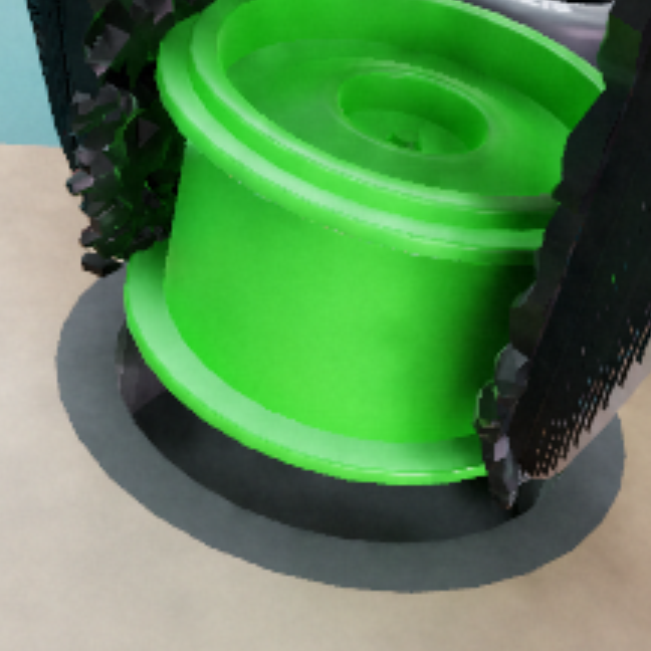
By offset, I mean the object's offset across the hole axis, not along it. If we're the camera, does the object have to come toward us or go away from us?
away from us
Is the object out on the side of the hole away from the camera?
No
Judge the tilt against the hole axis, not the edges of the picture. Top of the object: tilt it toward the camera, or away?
Away
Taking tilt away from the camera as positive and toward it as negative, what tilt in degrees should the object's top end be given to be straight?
+4°
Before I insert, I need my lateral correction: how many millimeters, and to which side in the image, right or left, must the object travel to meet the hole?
0.7 mm, right
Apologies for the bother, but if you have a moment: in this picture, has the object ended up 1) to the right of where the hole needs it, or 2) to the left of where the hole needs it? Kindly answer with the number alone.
2
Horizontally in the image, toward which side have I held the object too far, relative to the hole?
The left.
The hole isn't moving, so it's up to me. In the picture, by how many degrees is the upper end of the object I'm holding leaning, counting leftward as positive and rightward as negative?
-2°
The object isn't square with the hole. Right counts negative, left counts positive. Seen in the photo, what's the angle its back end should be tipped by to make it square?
2°
